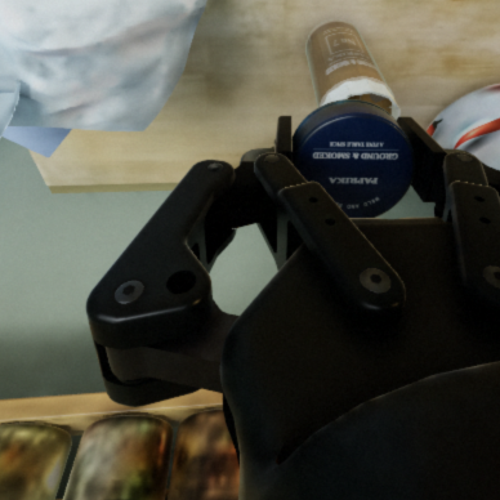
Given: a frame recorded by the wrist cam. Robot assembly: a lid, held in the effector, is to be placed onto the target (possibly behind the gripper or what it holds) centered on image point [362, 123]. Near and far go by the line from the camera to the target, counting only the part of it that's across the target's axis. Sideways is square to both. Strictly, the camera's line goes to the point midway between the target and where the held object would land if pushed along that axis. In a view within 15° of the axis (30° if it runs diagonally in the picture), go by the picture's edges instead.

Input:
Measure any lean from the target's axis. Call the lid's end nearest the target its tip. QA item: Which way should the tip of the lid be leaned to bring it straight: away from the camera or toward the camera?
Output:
The tip should be leaned 16° toward the camera.
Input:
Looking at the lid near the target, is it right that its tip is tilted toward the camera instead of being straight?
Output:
No
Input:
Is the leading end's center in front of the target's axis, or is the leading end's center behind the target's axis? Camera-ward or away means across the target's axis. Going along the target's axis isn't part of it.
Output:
in front
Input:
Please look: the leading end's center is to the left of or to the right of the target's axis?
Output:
left
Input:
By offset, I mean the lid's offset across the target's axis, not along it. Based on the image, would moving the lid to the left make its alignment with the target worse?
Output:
Yes
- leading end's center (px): (347, 153)
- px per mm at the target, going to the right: 1.7
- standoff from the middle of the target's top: 43.8 mm
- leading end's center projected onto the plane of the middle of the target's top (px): (330, 98)
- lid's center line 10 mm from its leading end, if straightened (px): (351, 169)
